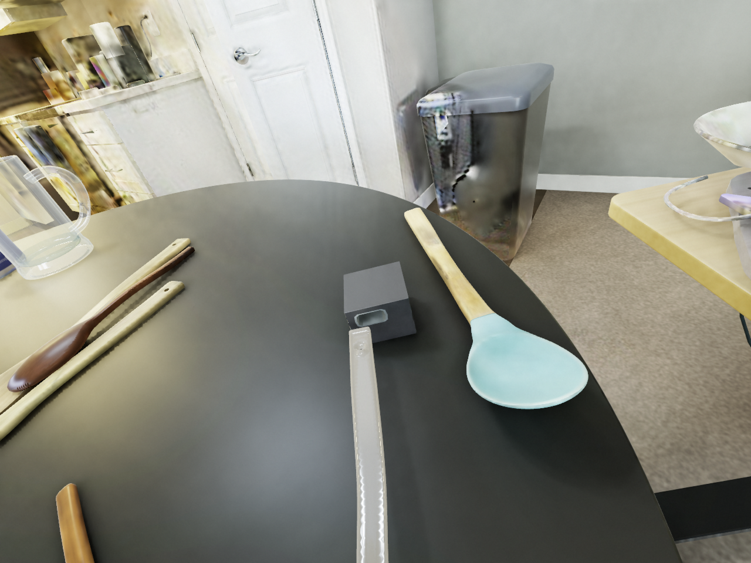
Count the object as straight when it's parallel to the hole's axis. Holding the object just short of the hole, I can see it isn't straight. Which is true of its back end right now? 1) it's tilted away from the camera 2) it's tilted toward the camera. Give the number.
2
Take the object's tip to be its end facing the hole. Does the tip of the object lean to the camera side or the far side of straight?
It leans to the far side, by 4°.
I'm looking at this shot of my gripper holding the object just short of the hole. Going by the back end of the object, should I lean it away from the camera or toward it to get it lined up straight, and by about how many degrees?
Away from the camera, 4°
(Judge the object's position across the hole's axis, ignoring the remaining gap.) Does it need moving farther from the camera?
No.
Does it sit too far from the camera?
Yes.
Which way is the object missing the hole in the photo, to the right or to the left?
It's missing it to the left.
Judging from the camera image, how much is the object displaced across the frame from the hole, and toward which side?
9 mm toward the left
